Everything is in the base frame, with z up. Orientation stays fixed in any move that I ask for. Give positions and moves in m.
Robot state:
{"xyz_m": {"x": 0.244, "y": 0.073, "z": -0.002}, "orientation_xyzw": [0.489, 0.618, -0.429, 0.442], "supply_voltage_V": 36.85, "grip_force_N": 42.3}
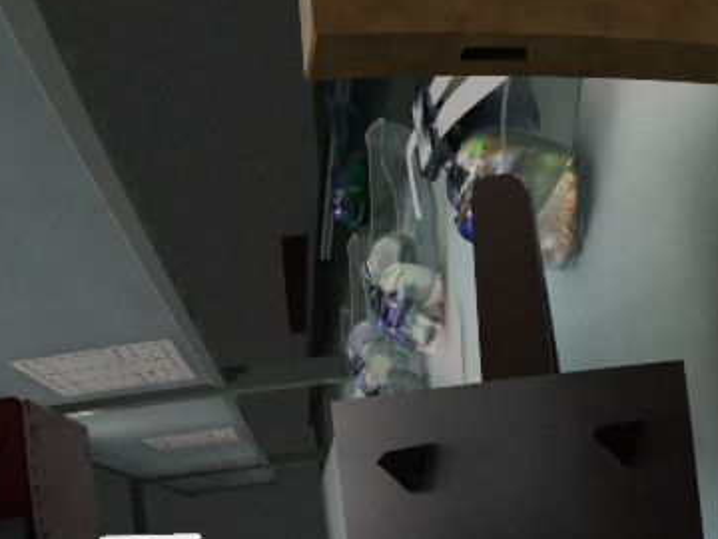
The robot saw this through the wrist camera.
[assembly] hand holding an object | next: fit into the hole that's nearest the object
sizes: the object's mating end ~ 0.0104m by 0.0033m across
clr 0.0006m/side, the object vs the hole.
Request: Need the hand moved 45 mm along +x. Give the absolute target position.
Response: {"x": 0.289, "y": 0.073, "z": -0.002}
